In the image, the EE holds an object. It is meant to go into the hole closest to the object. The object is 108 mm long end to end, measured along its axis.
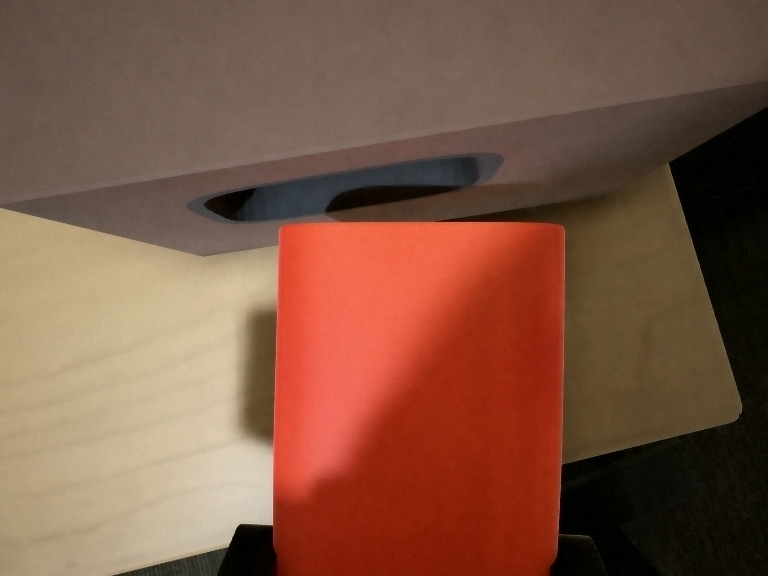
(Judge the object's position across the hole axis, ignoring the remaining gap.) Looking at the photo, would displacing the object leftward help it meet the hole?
Yes
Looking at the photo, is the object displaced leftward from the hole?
No
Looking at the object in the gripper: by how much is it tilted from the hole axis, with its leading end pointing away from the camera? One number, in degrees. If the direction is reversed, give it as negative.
-1
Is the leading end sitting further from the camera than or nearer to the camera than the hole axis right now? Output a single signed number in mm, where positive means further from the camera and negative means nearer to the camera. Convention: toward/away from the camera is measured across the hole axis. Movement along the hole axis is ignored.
-4
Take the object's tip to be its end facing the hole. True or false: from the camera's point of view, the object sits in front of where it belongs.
True
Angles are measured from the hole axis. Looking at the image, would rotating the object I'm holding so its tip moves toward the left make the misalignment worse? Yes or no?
No
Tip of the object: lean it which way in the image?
Left
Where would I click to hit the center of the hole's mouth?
[348, 193]
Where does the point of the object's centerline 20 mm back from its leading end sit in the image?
[416, 363]
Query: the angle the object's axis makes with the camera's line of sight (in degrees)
82
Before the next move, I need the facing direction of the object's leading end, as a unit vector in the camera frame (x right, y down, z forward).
[0.02, -1.00, 0.03]
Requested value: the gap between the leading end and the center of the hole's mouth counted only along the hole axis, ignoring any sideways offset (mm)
8
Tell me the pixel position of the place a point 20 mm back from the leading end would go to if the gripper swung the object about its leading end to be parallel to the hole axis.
[438, 362]
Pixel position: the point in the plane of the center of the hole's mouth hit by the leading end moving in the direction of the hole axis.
[411, 178]
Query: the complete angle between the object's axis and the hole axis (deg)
9
